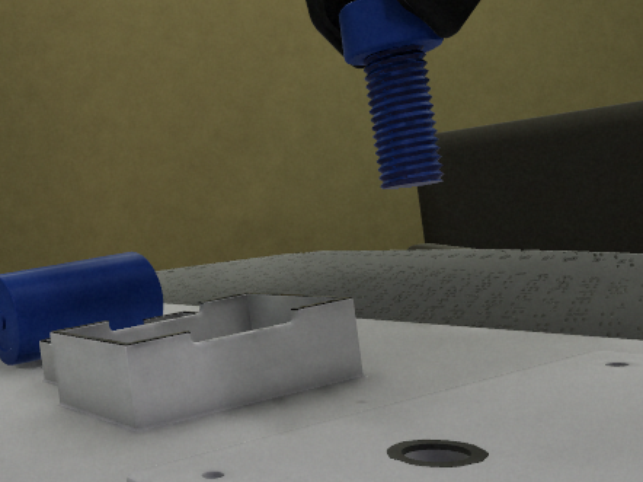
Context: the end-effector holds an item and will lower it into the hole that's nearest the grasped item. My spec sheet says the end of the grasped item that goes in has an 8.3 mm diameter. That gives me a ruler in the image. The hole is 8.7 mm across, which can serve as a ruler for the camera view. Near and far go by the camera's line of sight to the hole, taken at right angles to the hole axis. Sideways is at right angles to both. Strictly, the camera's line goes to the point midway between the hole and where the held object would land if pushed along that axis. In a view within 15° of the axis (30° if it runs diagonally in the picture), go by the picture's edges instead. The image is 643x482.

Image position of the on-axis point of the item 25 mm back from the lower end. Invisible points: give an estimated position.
(390, 20)
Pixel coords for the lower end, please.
(411, 185)
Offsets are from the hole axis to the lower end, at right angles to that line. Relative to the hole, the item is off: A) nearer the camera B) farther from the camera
B
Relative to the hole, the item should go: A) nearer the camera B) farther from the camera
A
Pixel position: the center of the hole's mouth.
(435, 452)
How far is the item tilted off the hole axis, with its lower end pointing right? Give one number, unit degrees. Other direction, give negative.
0
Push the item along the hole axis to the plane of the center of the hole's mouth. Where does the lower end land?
(446, 449)
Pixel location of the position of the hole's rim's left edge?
(400, 451)
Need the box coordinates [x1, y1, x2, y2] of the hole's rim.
[401, 443, 471, 462]
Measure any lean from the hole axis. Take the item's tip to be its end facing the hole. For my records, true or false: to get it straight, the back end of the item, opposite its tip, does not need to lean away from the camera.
True
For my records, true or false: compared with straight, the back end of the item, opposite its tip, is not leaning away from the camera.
False
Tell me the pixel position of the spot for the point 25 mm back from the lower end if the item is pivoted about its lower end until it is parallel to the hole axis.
(390, 17)
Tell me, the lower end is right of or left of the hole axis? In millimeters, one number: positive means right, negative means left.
1.4
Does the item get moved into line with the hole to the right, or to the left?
left
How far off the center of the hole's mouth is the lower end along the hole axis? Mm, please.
40.0 mm
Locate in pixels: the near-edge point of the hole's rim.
(436, 462)
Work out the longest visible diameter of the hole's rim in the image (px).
70 px
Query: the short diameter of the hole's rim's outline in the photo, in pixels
18 px
